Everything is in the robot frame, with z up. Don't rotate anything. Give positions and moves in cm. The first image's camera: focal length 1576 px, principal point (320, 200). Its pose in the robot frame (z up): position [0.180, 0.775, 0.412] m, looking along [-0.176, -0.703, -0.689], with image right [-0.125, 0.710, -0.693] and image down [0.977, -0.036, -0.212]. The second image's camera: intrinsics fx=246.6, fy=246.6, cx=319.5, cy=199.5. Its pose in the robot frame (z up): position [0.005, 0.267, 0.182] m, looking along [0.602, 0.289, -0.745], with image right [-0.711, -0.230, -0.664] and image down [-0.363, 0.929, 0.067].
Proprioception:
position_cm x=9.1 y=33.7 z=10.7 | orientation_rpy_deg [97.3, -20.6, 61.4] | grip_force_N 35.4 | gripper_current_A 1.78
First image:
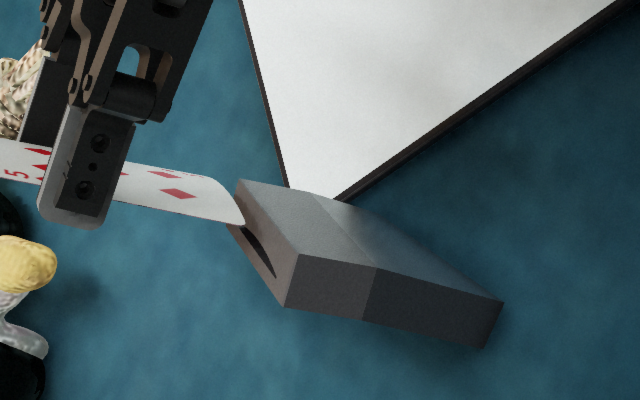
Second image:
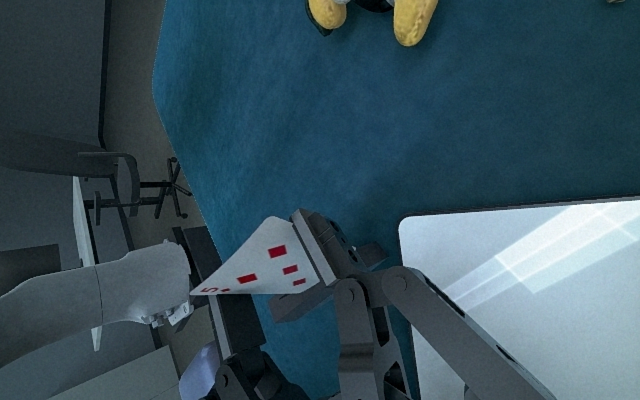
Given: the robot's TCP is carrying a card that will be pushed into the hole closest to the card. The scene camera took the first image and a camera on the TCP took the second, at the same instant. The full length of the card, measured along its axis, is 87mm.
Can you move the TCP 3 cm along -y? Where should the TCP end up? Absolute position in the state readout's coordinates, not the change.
x=9.1 y=30.7 z=10.7

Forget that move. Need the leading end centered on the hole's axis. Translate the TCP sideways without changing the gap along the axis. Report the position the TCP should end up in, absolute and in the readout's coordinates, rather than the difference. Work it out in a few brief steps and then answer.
Now at x=9.1 y=33.7 z=10.7
Move by x=1.7 y=1.5 z=0.7
x: 9.1 + 1.7 = 10.8
y: 33.7 + 1.5 = 35.2
z: 10.7 + 0.7 = 11.4
So: x=10.8 y=35.2 z=11.4
